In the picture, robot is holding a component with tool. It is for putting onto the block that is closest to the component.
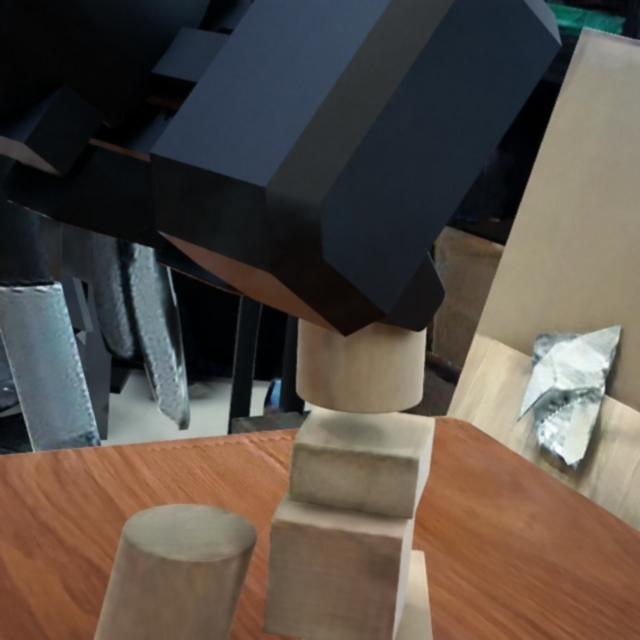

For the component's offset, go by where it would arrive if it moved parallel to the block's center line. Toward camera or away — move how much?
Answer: 1 mm away from the camera.

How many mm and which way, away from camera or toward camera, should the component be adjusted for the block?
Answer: 1 mm away from the camera.

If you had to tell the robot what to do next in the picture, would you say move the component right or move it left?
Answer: I'd say move it right.

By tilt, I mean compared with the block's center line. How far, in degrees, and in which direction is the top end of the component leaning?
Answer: 2° to the left

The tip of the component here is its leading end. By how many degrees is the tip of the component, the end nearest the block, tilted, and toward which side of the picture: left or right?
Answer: 2° to the right

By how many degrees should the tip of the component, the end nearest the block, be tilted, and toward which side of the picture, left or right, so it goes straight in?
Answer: 2° to the left
